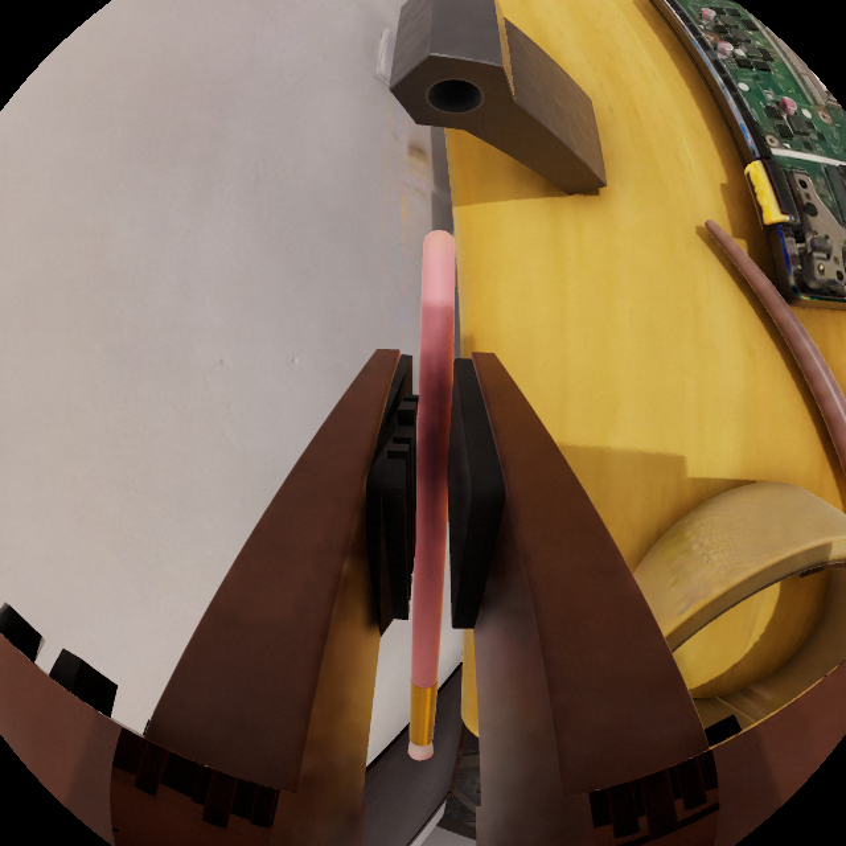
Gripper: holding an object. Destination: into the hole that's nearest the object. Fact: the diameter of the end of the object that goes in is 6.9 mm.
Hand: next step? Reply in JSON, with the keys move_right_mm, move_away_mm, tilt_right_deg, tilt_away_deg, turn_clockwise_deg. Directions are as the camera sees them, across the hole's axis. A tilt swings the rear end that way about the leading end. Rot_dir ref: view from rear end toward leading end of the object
{"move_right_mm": 2.6, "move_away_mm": -12.0, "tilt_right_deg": -1, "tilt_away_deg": 1, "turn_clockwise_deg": 0}
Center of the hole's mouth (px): (454, 97)
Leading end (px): (439, 232)
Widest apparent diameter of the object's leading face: 29 px
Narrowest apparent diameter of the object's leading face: 11 px
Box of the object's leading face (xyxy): [425, 227, 453, 238]
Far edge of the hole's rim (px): (454, 112)
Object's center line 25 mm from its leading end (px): (436, 345)
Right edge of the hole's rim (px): (481, 98)
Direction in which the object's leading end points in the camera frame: [0.03, -0.99, -0.11]
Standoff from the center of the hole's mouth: 30.2 mm
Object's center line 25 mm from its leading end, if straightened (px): (435, 345)
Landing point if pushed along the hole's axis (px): (442, 128)
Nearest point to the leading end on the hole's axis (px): (453, 208)
